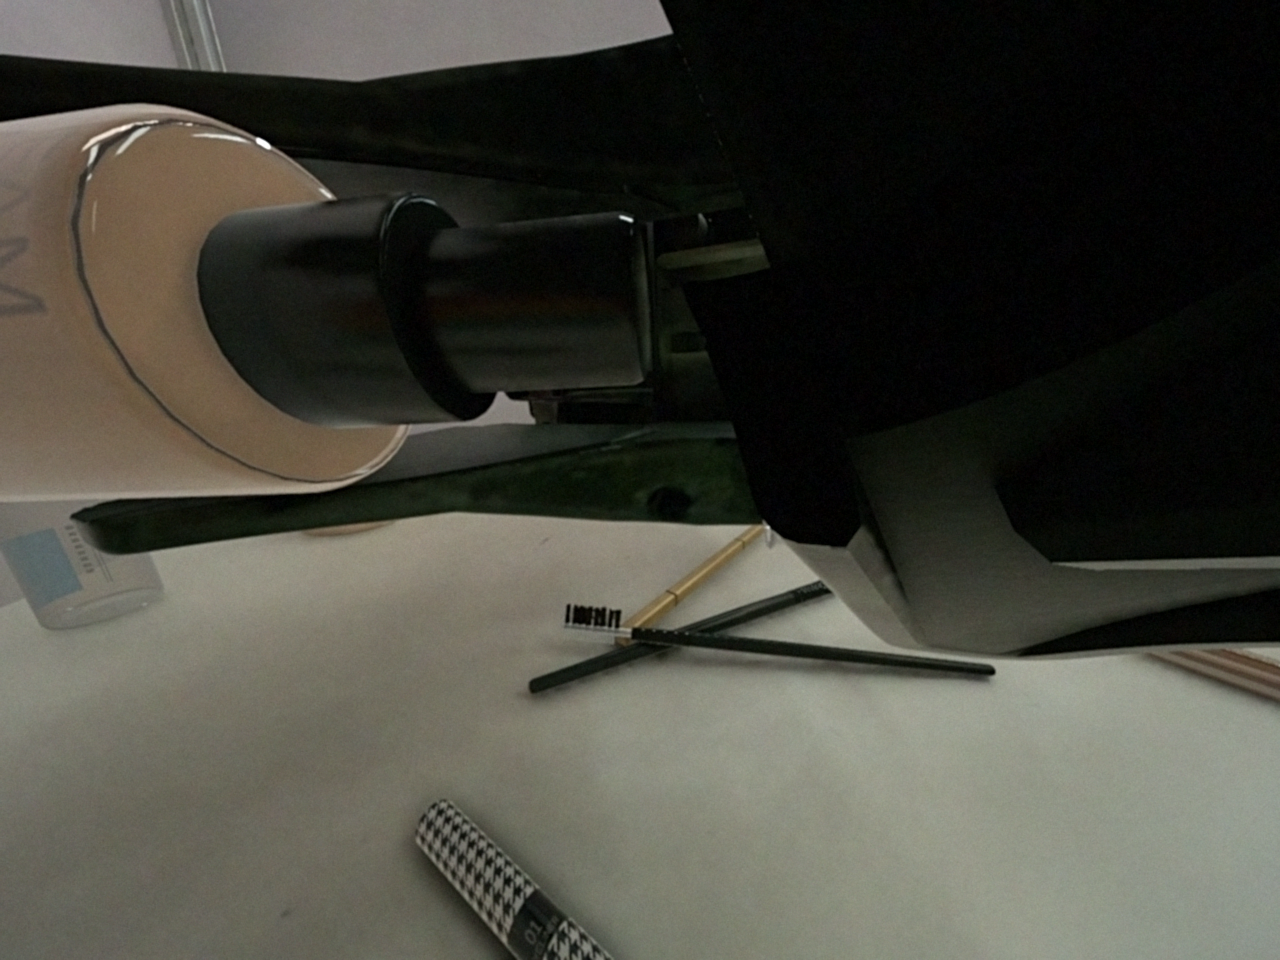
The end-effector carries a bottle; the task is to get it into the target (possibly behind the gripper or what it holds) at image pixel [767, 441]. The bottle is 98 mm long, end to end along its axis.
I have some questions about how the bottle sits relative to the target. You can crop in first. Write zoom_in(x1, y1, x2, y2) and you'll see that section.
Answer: zoom_in(170, 0, 930, 760)
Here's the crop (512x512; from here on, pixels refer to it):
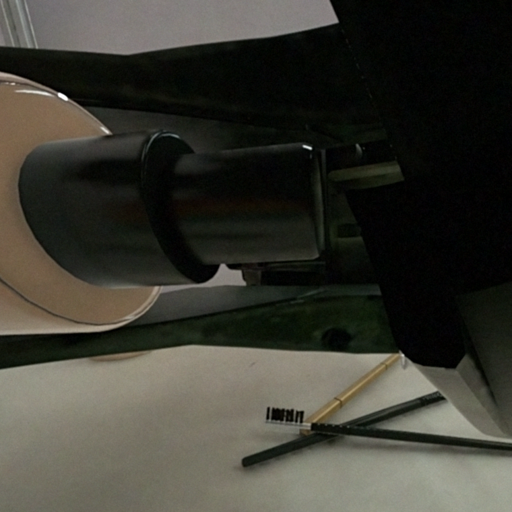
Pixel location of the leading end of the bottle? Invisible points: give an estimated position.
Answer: (319, 204)
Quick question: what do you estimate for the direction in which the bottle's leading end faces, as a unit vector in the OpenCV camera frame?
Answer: [0.99, -0.03, -0.10]
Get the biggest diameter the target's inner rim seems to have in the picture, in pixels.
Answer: 141
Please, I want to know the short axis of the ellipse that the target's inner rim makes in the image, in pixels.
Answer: 9
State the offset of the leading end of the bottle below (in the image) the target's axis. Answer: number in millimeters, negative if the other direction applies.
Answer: -14.9
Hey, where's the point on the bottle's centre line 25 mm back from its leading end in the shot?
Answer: (169, 216)
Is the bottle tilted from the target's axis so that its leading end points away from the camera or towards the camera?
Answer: Away
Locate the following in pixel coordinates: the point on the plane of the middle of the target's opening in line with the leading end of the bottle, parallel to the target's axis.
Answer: (404, 194)
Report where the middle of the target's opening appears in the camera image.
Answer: (402, 297)
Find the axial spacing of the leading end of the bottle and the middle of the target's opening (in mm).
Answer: 12.5
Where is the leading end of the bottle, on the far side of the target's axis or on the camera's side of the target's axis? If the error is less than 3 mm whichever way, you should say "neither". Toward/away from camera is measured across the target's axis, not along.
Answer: neither
